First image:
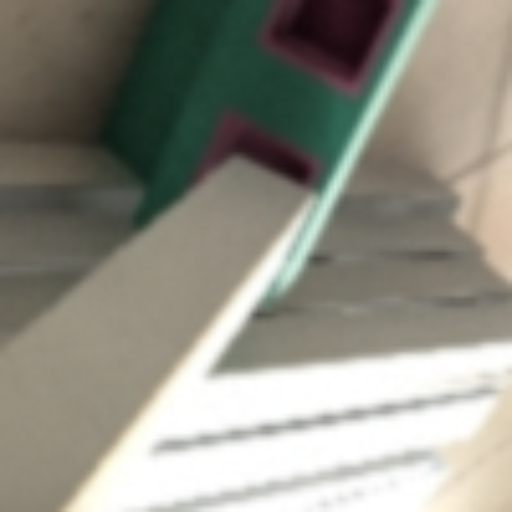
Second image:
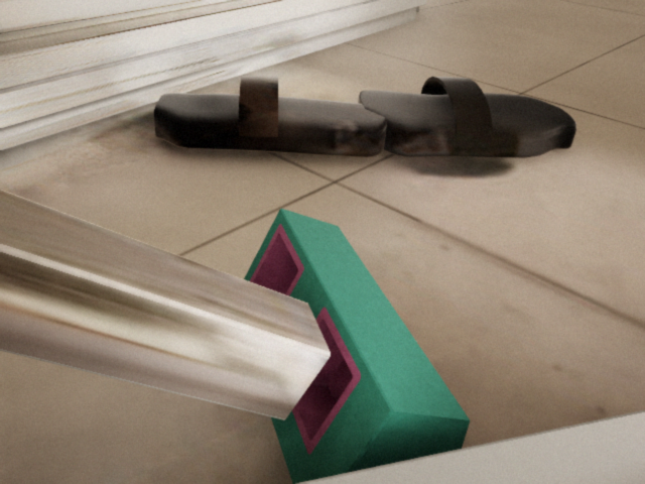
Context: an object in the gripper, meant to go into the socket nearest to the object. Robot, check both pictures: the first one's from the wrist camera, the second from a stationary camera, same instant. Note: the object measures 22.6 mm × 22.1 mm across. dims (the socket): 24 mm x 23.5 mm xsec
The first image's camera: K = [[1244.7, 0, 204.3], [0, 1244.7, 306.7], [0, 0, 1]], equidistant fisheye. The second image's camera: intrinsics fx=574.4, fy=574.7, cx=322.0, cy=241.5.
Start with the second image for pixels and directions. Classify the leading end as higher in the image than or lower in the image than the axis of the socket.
Higher
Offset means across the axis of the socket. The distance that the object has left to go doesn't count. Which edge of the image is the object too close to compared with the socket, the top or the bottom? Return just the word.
top
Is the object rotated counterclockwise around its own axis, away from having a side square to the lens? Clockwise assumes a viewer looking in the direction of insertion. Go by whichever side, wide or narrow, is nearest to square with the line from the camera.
No
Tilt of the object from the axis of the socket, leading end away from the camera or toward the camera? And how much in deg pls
0°
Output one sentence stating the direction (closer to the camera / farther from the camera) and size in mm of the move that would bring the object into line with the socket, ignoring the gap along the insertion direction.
Move it 5.5 mm farther from the camera.
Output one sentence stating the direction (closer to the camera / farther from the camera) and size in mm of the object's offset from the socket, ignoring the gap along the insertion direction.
The object is 5.5 mm closer to the camera.
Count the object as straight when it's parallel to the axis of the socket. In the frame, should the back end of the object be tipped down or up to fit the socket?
down
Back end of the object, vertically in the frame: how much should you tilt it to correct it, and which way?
7°, down
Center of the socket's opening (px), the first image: (252,183)
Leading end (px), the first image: (257,212)
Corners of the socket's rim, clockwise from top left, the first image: (230,120), (312,166), (273,244), (194,198)
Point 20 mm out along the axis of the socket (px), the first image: (225,202)
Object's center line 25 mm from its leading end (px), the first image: (234,237)
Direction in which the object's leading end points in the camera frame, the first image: [0.25, -0.31, 0.92]
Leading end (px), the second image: (296,359)
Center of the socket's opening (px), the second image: (317,377)
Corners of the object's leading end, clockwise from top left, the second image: (307,301), (331,354), (283,422), (266,363)
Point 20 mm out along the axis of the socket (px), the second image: (252,368)
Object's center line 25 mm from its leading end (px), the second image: (209,332)
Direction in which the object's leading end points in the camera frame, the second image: [0.80, 0.35, 0.48]
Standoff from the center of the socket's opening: 10.8 mm
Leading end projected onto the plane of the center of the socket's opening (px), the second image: (330,365)
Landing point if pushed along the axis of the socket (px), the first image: (271,201)
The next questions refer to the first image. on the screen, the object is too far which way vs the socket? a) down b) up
a
